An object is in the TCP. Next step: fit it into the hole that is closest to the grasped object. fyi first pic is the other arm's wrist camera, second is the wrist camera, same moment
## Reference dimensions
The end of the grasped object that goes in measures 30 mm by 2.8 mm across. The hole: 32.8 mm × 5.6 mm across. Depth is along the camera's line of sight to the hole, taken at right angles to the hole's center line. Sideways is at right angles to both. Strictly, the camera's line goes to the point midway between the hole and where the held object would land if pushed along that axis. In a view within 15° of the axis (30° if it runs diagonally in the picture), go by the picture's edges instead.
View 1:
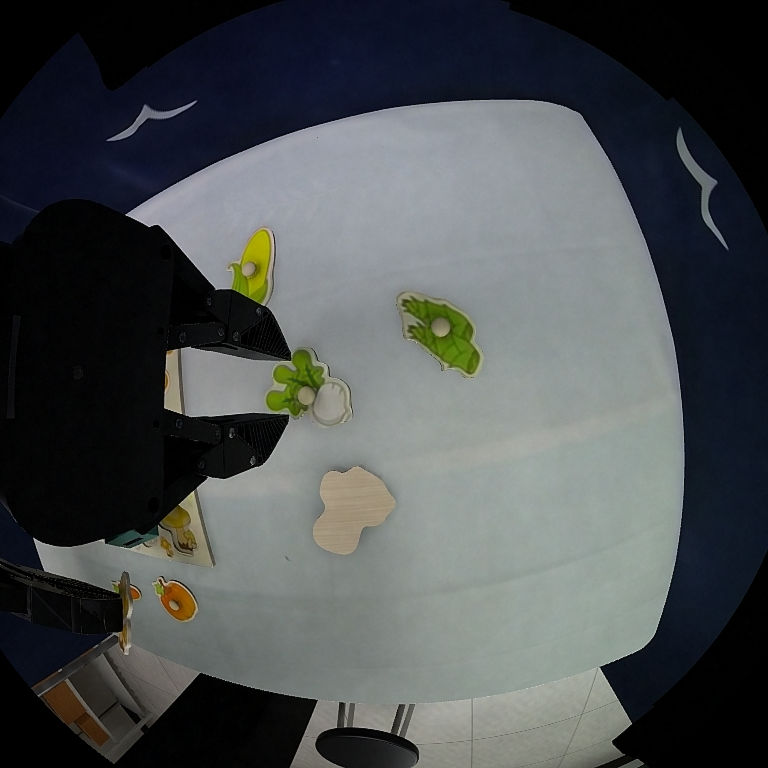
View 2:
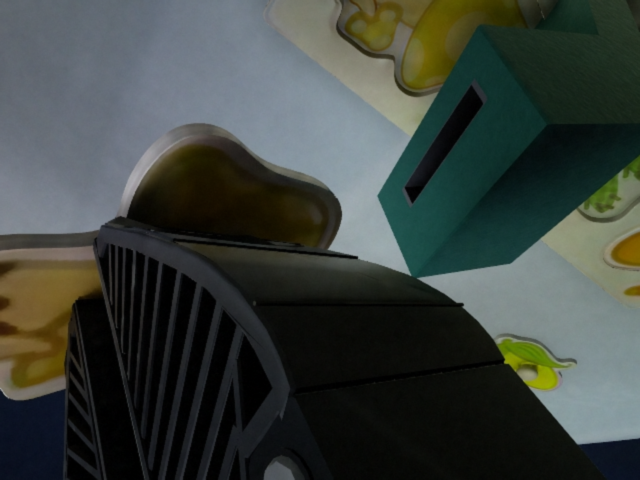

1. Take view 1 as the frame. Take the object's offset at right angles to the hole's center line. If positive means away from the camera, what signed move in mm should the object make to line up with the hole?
+8.6 mm
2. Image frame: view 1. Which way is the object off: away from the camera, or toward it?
toward
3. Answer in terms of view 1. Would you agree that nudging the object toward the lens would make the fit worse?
Yes
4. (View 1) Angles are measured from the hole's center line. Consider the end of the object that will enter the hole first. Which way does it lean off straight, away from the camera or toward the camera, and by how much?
Away from the camera, 12°
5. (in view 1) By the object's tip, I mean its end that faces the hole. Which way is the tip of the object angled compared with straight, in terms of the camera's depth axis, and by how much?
Away from the camera, 12°
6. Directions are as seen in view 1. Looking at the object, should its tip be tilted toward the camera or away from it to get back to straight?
toward
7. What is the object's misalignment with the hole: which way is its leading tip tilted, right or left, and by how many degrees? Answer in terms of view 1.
Right, 8 degrees
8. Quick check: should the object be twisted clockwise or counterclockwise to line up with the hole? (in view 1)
clockwise
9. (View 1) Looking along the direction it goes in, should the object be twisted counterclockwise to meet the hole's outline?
No.
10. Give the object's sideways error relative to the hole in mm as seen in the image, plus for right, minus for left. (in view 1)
-10.1 mm
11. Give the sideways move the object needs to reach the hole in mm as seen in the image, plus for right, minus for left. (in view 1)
+10.1 mm
